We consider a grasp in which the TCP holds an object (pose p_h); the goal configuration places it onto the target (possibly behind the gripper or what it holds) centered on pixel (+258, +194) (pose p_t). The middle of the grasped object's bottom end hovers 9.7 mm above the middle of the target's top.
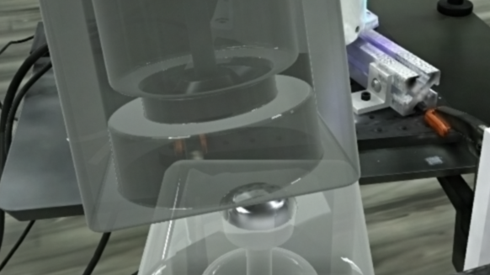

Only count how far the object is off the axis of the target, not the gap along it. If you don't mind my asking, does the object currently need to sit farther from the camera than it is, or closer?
farther
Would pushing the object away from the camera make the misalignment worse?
No
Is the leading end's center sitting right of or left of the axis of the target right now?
left
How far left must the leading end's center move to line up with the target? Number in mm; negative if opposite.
-7.4
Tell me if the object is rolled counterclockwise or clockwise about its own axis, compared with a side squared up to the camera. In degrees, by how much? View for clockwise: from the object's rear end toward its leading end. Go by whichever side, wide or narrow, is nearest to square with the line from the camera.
0 degrees
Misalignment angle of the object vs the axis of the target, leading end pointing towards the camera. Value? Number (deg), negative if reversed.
12
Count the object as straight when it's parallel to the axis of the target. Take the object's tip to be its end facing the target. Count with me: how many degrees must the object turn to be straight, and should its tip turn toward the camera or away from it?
12 degrees, away from the camera.
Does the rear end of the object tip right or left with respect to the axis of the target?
left
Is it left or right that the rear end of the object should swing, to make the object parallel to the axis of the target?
right
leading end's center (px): (221, 162)
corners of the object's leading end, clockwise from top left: (112, 145), (314, 109), (365, 185), (86, 239)
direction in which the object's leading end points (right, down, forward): [0.13, 0.96, 0.23]
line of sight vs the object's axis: 69 degrees
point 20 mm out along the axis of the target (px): (257, 110)
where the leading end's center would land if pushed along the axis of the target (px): (222, 202)
